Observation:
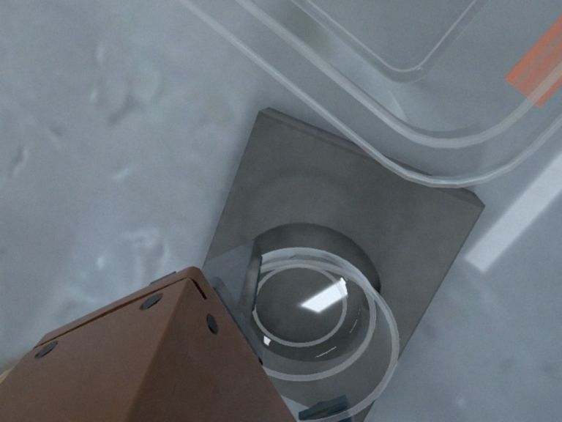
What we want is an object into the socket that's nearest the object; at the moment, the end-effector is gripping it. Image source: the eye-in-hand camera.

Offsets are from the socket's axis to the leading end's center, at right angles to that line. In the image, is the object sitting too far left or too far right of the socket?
Left

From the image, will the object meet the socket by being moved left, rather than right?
No

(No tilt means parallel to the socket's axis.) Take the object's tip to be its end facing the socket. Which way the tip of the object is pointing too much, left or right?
It points too much to the left.

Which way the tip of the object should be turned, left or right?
It should be turned to the right.

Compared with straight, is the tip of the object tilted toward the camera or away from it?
The tip is tilted 2° toward the camera.

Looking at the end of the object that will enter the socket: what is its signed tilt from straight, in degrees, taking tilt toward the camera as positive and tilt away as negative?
2°
